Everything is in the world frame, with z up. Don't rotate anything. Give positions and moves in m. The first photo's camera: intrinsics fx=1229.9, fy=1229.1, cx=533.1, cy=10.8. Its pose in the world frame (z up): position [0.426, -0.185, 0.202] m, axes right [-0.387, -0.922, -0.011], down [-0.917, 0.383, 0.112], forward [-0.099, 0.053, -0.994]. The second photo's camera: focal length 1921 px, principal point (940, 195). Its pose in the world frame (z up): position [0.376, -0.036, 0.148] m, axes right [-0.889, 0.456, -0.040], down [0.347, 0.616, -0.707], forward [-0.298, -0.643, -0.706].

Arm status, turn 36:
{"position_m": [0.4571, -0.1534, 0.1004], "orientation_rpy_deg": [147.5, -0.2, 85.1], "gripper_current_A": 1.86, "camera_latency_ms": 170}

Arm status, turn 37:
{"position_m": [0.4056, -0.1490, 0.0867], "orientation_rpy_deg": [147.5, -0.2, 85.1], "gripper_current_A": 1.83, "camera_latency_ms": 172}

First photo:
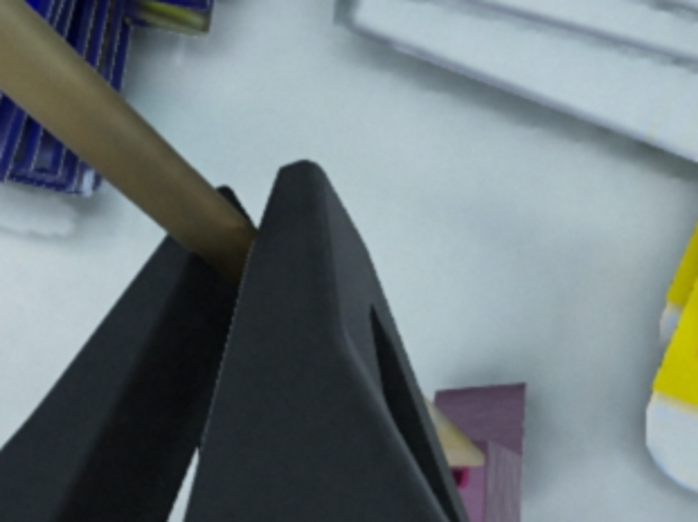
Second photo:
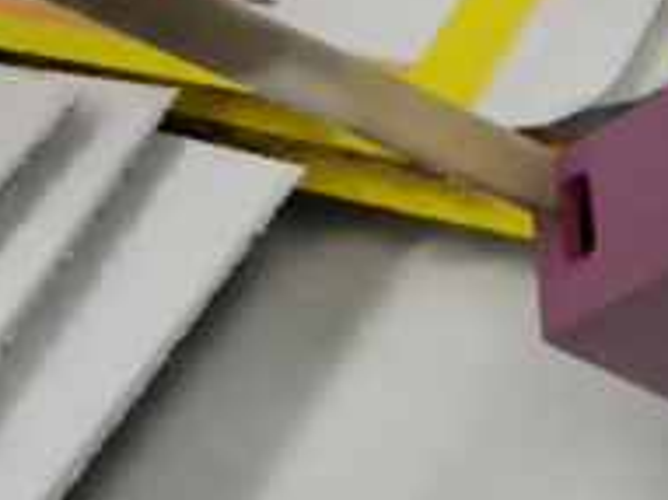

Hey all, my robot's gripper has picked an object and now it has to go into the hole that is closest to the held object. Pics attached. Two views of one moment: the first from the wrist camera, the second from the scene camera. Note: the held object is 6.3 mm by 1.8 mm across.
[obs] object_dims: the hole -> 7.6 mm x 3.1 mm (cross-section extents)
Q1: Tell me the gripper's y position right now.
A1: -0.1490
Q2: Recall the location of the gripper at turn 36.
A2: [0.4571, -0.1534, 0.1004]
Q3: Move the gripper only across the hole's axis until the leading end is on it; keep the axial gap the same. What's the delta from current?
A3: [-0.0003, 0.0041, 0.0002]
